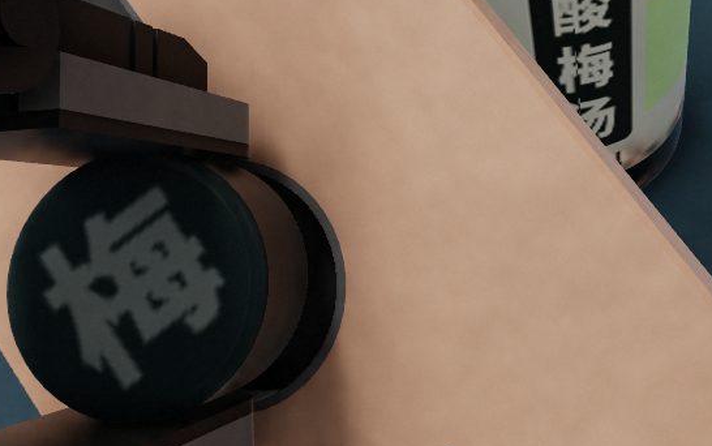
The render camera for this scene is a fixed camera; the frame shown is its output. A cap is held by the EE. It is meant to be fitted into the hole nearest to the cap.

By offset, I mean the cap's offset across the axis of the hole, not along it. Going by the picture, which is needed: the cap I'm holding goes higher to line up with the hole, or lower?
lower

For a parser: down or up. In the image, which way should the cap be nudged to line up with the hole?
down

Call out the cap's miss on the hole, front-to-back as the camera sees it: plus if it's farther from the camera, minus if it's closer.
+1.3 mm

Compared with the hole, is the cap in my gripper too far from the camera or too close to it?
It's too far from the camera.

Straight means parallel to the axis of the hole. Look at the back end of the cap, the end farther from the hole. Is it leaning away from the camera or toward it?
Toward it
